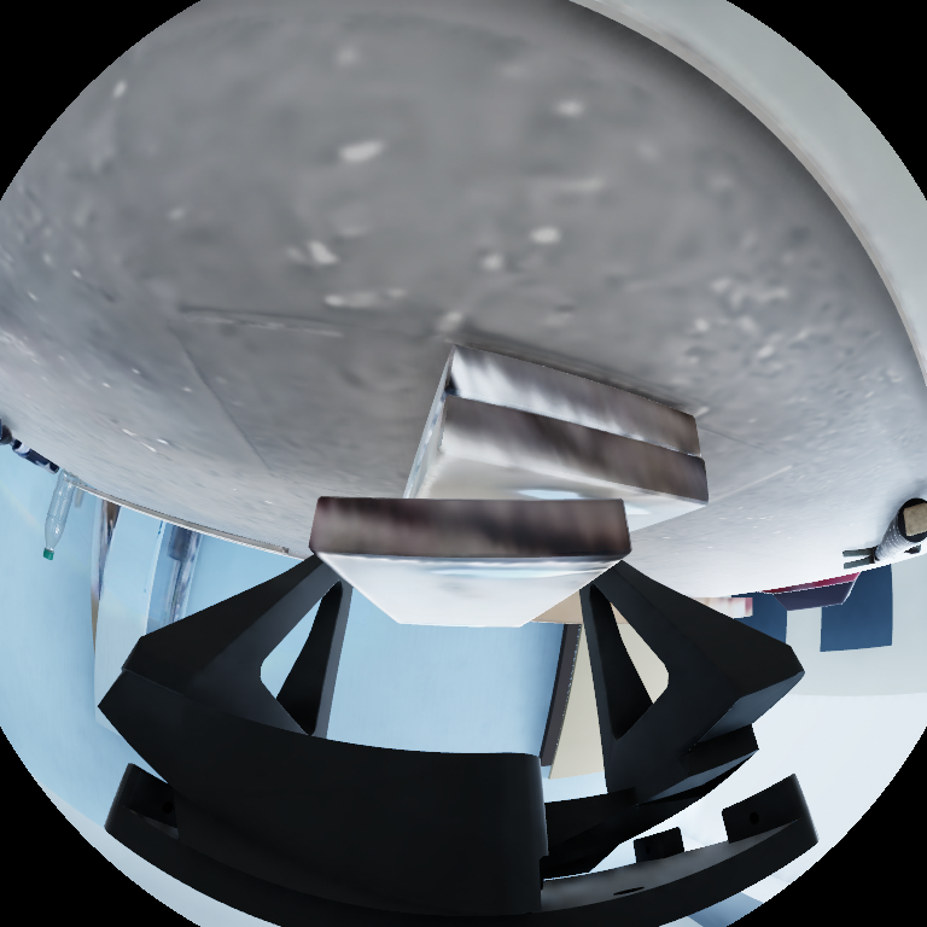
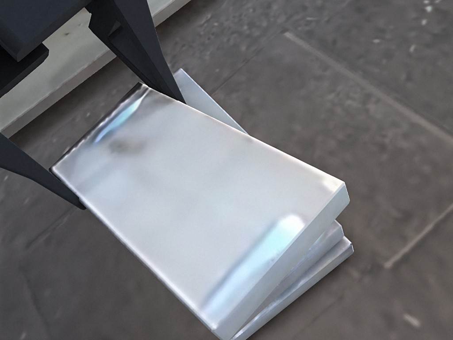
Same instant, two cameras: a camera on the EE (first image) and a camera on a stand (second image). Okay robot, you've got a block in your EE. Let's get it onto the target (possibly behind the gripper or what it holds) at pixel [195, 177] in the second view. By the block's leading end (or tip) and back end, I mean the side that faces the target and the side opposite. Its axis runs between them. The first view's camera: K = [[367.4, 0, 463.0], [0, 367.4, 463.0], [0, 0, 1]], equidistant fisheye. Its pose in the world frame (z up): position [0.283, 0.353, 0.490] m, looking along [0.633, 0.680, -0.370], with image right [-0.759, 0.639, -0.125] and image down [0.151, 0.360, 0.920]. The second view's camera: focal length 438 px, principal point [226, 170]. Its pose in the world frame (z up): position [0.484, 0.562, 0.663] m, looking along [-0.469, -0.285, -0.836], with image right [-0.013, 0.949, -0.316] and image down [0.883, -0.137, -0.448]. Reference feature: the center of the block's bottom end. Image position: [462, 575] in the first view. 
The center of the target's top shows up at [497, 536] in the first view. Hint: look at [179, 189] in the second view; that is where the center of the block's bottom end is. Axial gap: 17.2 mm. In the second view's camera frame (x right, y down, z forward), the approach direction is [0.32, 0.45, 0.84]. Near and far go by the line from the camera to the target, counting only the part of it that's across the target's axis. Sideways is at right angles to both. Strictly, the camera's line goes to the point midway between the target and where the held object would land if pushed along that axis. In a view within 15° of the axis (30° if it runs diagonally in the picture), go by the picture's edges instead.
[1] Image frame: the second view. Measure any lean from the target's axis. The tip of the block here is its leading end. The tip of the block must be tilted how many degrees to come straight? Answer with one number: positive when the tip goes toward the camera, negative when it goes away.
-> -10°
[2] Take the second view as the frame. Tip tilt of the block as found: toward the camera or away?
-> As found, the tip is tilted 10° toward the camera.
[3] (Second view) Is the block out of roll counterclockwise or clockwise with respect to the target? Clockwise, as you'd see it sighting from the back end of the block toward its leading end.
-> counterclockwise
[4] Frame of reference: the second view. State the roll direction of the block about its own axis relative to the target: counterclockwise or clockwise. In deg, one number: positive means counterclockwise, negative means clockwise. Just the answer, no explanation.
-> 12
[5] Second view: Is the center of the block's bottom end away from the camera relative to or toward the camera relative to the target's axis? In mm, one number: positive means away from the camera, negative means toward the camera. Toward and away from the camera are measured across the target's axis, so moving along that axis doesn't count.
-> -10.4
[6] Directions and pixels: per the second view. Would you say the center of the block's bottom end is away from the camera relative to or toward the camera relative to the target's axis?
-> toward
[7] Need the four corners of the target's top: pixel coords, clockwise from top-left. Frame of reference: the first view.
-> [430, 446], [710, 506], [518, 563], [395, 544]
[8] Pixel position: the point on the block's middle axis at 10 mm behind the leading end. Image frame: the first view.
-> [462, 597]
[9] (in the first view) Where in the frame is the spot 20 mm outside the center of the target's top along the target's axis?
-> [492, 583]
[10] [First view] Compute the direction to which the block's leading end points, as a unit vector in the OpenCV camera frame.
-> [0.02, -0.86, 0.52]
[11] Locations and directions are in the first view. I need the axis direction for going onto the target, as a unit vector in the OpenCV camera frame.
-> [0.13, -0.92, 0.37]
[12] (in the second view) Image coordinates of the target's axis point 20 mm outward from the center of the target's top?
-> [181, 161]
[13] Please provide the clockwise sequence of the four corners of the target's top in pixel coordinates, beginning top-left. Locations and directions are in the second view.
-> [88, 142], [180, 66], [345, 228], [217, 338]
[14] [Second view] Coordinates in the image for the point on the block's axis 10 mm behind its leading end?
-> [170, 178]
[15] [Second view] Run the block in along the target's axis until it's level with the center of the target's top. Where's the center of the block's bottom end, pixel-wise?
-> [192, 202]
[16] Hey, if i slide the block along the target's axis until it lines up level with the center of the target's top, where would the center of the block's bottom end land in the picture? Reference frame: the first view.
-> [467, 536]
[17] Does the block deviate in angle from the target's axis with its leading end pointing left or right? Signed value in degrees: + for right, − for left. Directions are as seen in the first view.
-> -6
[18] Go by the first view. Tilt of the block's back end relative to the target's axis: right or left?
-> right
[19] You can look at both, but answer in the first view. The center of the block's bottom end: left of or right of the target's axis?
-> left
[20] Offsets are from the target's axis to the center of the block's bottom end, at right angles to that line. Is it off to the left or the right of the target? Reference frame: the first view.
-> left
